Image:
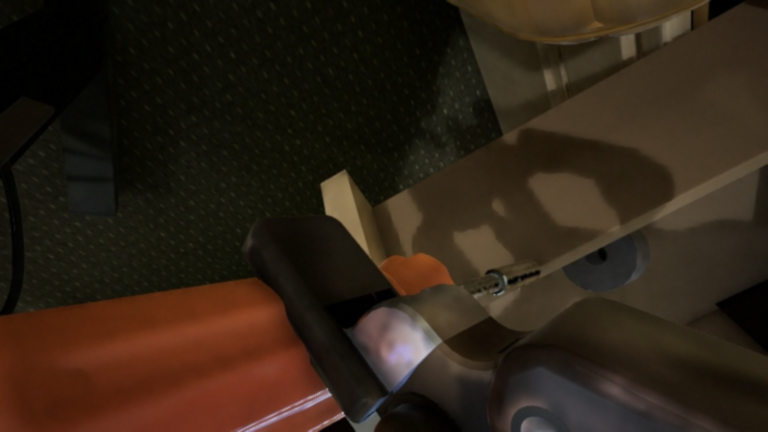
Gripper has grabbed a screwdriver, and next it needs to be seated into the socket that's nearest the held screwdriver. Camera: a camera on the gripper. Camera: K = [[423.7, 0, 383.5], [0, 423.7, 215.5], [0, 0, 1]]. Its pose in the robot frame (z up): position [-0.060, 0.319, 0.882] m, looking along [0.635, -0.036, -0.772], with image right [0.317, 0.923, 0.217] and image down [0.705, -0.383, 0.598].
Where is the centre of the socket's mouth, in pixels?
[595, 255]

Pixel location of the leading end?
[538, 267]

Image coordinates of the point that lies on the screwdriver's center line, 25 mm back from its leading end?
[516, 274]

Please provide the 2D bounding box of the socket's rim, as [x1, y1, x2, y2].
[584, 245, 606, 265]

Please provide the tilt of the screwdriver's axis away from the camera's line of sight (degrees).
21

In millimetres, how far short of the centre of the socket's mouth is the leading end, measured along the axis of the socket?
Can't tell exactly when looking along the axis: about 79 to 109 mm. A look from the side would help.

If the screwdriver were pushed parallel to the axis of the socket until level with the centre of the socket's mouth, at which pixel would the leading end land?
[597, 254]

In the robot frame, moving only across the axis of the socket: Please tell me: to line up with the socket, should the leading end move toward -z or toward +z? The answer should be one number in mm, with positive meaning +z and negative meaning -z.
-0.7

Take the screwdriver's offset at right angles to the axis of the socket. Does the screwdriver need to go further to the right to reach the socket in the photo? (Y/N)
N

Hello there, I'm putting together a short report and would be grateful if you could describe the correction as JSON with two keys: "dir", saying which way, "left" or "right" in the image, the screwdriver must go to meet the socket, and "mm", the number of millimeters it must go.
{"dir": "left", "mm": 1.4}

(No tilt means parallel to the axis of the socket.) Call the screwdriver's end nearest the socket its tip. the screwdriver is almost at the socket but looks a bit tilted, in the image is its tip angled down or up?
its tip is angled up.

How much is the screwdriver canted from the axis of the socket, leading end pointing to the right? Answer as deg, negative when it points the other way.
-1

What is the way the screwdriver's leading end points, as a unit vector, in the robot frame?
[0.68, 0.56, -0.47]

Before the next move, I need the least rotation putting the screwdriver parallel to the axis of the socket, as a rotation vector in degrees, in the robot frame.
[1, -2, 0]

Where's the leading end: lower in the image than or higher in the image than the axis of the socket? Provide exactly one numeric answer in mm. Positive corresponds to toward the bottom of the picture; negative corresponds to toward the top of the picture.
-0.5
